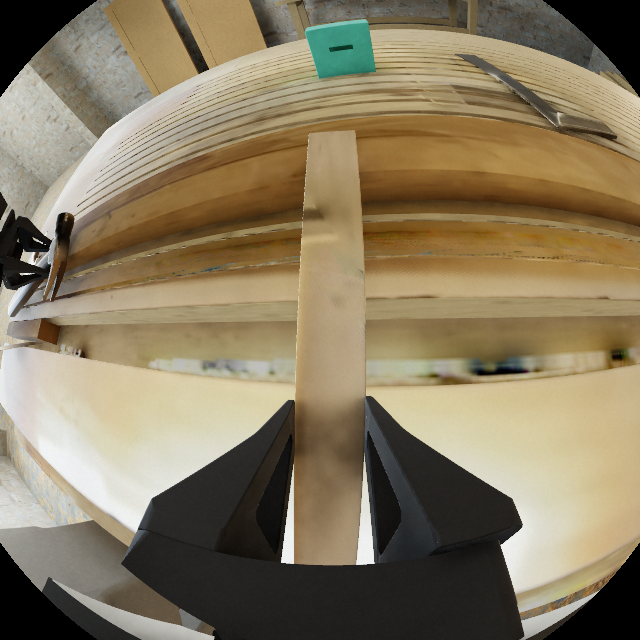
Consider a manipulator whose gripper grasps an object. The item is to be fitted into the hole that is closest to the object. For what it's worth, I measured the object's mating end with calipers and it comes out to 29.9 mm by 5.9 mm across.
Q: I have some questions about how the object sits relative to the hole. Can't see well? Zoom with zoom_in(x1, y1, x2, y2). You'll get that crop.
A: zoom_in(230, 0, 520, 290)
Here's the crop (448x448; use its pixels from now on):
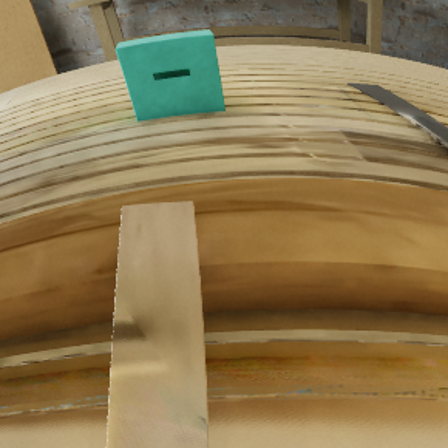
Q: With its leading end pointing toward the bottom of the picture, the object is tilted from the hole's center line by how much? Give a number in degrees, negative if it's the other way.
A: -5
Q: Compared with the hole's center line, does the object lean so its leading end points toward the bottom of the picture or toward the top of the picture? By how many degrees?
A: 5 degrees up
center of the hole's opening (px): (171, 74)
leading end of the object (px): (158, 207)
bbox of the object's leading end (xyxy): [121, 199, 193, 215]
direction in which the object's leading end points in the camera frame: [0.02, -0.98, 0.22]
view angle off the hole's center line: 14 degrees
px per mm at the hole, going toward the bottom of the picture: 1.0
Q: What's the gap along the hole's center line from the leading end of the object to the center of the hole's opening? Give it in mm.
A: Hard to tell from nearly end-on: probably 225 to 267 mm. A side view would help.
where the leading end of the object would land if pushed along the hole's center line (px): (158, 73)
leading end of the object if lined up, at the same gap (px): (185, 208)
